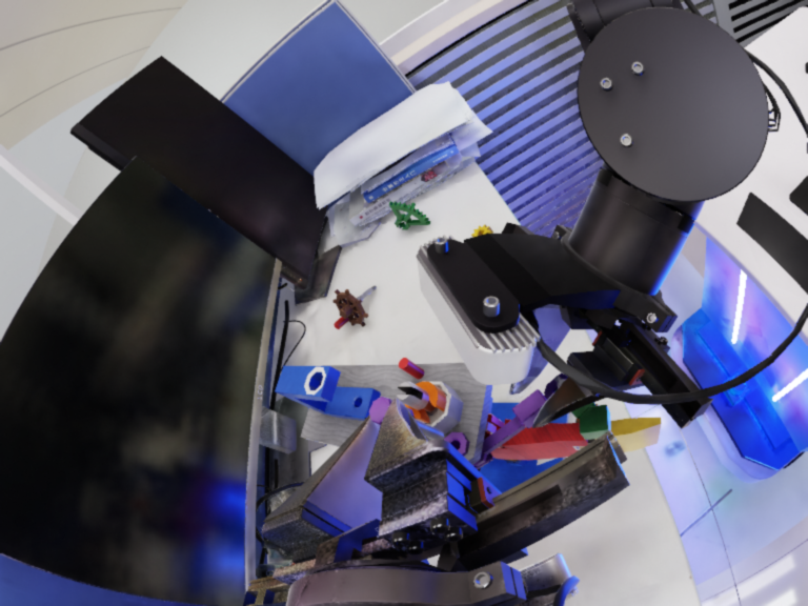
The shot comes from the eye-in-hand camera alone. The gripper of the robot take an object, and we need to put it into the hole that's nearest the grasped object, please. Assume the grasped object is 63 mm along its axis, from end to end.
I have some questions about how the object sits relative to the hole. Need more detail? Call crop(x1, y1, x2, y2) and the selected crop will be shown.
crop(390, 380, 500, 490)
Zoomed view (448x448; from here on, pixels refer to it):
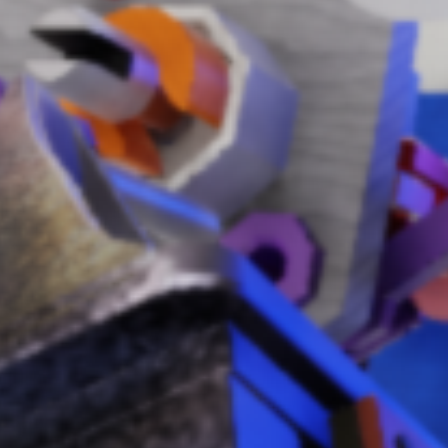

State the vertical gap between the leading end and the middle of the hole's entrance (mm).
15.9

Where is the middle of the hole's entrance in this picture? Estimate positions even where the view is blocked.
[261, 265]

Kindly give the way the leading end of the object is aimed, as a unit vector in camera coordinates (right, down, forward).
[0.57, 0.49, 0.66]

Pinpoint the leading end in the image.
[209, 232]

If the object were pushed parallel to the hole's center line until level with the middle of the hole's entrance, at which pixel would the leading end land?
[259, 253]

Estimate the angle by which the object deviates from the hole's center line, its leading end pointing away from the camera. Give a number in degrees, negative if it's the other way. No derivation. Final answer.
+1

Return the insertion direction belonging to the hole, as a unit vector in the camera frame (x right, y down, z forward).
[0.58, 0.50, 0.64]

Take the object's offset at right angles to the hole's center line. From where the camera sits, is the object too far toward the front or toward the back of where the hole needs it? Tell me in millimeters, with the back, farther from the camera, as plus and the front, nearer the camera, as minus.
+1.3 mm

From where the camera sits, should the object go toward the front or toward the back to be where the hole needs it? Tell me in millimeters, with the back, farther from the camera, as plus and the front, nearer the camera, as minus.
-1.3 mm

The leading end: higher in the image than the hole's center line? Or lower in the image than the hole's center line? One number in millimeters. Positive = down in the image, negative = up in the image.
-1.6
